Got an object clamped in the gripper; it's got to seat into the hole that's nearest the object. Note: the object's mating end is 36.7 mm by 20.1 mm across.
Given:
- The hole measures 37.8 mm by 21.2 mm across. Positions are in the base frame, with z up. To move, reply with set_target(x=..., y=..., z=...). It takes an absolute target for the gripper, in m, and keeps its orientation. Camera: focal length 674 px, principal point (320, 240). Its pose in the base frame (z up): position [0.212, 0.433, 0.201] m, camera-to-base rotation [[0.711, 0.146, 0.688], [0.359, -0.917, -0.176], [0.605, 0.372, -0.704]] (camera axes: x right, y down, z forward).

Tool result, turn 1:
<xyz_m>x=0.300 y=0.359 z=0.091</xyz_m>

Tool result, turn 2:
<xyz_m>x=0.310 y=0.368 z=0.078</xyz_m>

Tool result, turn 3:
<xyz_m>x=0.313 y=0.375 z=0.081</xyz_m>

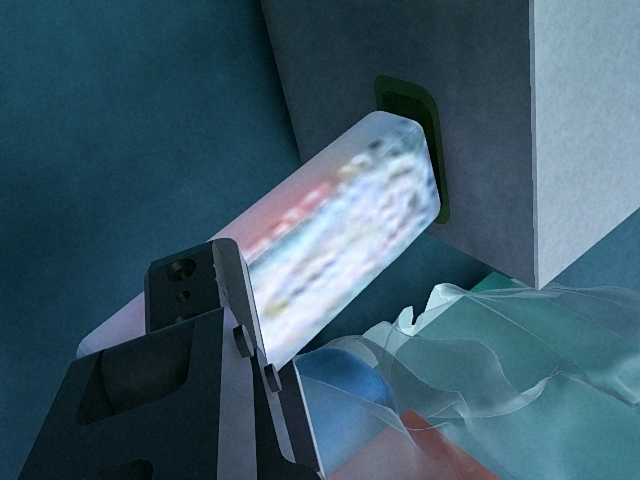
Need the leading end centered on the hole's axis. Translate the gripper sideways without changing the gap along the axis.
set_target(x=0.314, y=0.373, z=0.075)
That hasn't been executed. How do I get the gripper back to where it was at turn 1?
set_target(x=0.300, y=0.359, z=0.091)
